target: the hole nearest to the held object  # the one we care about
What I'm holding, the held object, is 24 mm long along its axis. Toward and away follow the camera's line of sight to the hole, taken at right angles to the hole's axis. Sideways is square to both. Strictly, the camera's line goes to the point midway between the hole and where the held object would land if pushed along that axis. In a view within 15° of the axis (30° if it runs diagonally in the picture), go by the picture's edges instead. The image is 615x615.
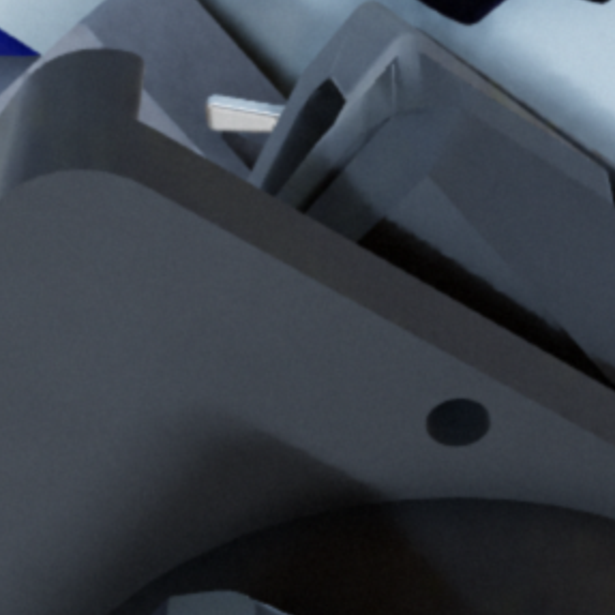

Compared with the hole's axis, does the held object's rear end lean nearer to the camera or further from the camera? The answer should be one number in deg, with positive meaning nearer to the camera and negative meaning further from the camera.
4.7

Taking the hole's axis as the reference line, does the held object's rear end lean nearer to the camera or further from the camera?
nearer

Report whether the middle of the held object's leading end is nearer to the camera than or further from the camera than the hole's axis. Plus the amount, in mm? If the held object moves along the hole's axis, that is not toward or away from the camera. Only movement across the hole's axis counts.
5 mm nearer

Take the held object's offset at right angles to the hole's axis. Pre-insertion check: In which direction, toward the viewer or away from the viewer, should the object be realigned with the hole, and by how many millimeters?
Away from the viewer, 5 mm

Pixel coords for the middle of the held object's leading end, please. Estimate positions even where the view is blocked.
(269, 165)

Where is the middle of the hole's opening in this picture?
(295, 187)

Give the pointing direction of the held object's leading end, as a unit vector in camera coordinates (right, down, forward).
[-0.58, 0.45, 0.68]

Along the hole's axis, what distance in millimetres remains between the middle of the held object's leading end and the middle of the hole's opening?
3 mm

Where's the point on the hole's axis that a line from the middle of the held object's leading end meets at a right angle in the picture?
(308, 178)

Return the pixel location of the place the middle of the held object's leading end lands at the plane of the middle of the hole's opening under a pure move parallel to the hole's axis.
(256, 175)

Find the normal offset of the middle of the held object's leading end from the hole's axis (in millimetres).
6
